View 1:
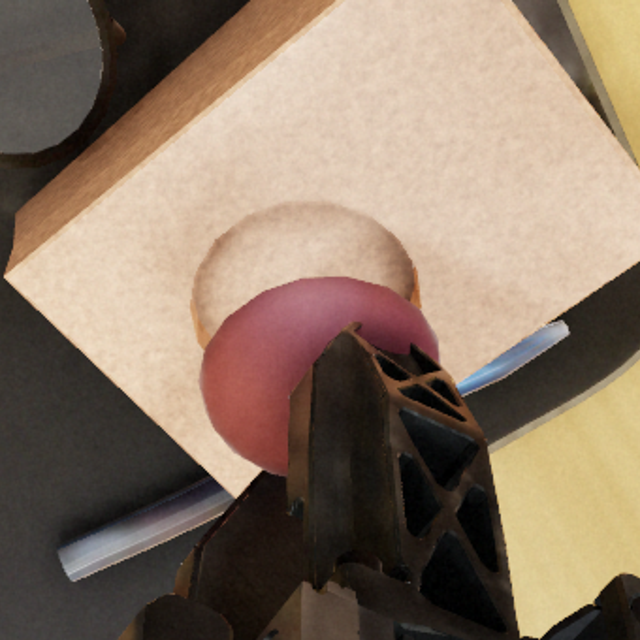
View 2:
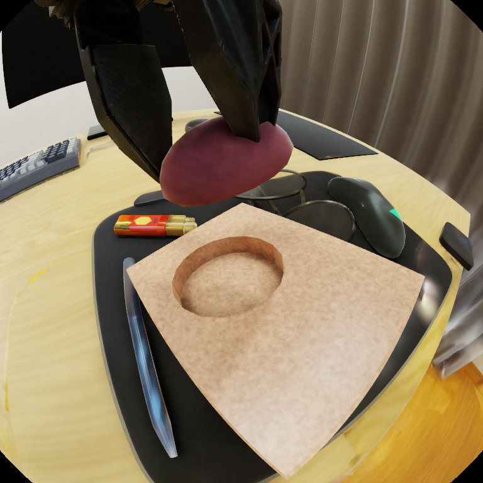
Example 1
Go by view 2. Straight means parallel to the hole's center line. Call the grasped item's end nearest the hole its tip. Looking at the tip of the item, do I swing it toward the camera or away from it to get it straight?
Toward
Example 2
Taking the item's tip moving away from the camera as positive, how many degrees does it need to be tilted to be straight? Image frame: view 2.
-2.4°
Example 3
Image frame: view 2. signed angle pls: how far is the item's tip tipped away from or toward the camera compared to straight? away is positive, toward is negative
+2.4°
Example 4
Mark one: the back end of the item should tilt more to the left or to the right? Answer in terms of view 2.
right
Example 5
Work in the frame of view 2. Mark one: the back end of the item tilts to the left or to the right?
left
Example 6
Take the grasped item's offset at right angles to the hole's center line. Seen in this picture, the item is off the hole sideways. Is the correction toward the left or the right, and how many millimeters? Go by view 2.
Toward the left, 9 mm
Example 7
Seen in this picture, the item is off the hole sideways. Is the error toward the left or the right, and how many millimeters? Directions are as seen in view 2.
Toward the right, 9 mm
